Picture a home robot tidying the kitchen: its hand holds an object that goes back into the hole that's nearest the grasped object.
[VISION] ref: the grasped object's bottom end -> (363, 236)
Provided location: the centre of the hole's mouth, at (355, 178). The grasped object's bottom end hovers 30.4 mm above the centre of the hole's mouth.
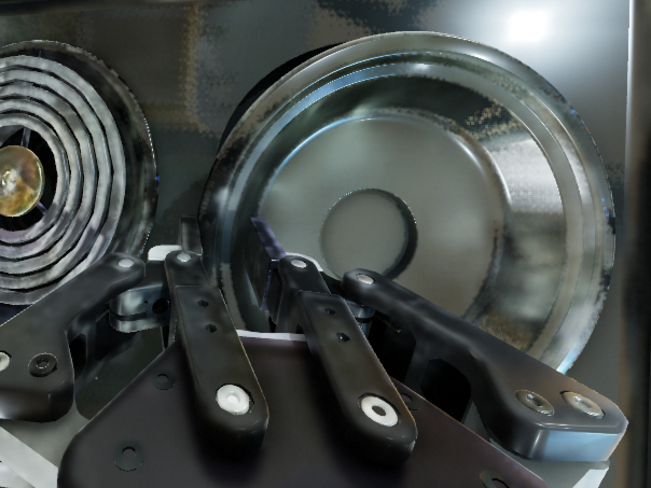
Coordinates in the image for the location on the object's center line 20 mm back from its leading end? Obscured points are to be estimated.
(387, 247)
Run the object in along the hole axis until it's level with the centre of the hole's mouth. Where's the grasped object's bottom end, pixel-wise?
(353, 232)
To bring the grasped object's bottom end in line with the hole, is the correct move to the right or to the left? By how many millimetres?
right, 2.1 mm
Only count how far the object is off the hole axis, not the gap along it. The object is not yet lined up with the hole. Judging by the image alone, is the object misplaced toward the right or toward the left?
Toward the left
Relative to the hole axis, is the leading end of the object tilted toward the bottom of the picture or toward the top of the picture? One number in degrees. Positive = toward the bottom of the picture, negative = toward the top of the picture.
-11
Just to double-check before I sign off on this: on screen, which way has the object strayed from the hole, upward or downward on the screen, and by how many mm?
Downward, 32.1 mm
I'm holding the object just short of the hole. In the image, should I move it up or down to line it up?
up
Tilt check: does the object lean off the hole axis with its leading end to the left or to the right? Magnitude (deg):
left, 20°
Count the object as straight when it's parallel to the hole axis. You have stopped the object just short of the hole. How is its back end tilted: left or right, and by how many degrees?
Right, 20°
